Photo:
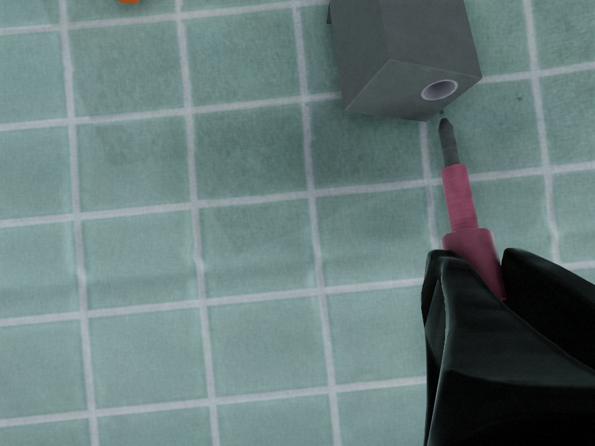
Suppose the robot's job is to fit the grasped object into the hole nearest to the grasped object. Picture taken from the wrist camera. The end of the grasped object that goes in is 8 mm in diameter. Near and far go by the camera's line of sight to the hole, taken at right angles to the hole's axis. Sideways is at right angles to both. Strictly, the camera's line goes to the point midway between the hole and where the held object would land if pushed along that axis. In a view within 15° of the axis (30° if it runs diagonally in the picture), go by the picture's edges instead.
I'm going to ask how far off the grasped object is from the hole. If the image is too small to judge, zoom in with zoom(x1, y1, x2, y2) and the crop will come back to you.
zoom(370, 60, 520, 210)
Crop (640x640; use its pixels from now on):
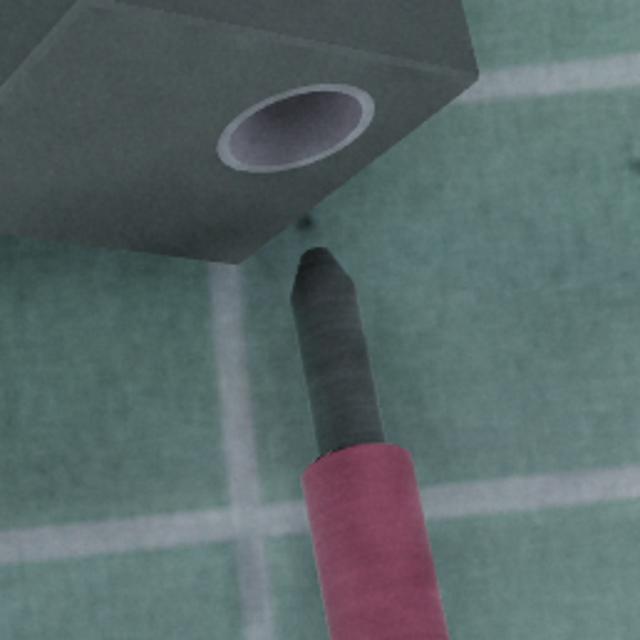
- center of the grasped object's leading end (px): [314, 252]
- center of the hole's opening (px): [294, 130]
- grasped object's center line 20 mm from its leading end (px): [357, 474]
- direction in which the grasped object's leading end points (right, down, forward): [-0.03, -0.94, 0.35]
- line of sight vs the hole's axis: 61°
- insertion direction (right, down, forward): [-0.09, -0.96, 0.26]
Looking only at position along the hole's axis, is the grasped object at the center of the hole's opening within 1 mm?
no
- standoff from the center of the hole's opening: 5.4 mm
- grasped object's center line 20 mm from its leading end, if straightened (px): [362, 483]
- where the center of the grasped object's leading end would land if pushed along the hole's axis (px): [301, 192]
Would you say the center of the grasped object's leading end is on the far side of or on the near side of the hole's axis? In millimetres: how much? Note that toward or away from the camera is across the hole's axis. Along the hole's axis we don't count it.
10.0 mm to the far side
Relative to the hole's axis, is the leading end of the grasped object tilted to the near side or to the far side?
far side
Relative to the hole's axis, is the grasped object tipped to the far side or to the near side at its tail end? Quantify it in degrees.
6° to the near side
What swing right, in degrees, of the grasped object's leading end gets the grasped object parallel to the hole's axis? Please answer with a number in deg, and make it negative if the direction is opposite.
-1
